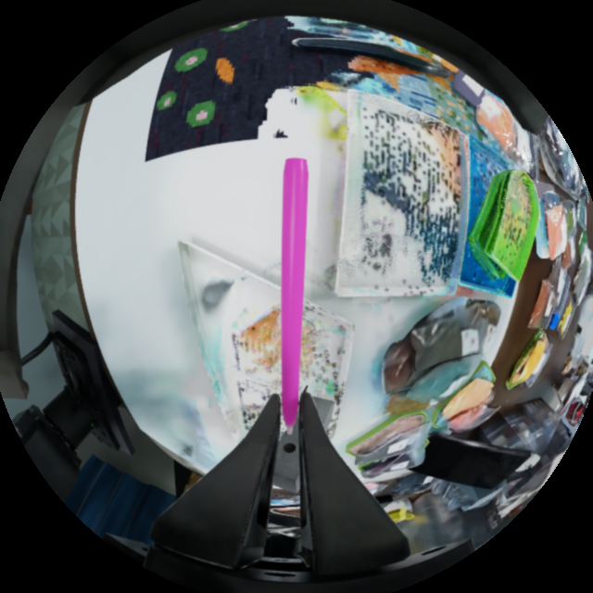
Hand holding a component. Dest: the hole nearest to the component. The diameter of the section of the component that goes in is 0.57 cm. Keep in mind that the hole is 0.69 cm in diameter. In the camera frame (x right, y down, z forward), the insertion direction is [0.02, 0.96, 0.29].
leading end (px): [289, 432]
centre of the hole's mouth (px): [289, 447]
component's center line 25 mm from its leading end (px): [290, 405]
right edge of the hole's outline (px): [295, 447]
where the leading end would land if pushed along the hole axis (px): [290, 441]
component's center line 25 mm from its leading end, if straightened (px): [287, 401]
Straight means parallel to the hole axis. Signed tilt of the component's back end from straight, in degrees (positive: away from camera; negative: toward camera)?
-6°
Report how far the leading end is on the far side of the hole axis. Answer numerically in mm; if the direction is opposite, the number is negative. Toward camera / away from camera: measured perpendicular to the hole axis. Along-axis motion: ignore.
4.3
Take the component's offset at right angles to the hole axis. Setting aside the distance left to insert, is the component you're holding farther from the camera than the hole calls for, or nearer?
Farther
